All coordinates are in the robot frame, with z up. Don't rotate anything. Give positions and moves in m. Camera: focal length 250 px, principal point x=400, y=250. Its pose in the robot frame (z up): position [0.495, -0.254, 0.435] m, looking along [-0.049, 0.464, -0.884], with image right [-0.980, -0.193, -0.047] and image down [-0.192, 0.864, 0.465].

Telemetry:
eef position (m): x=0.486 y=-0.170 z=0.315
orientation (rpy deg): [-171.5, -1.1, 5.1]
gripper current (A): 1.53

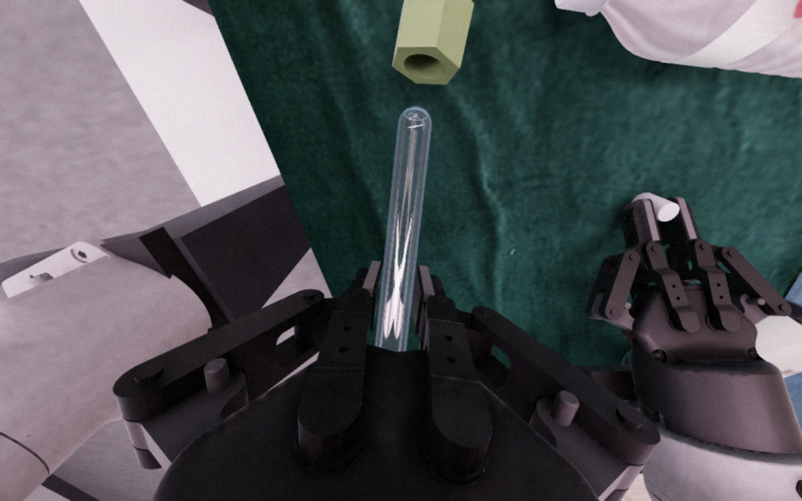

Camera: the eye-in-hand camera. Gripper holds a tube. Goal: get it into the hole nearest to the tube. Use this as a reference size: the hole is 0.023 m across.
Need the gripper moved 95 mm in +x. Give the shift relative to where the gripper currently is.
x=0.095 y=0.000 z=0.000

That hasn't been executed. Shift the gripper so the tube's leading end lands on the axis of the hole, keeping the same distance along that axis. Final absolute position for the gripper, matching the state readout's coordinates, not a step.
x=0.486 y=-0.169 z=0.313
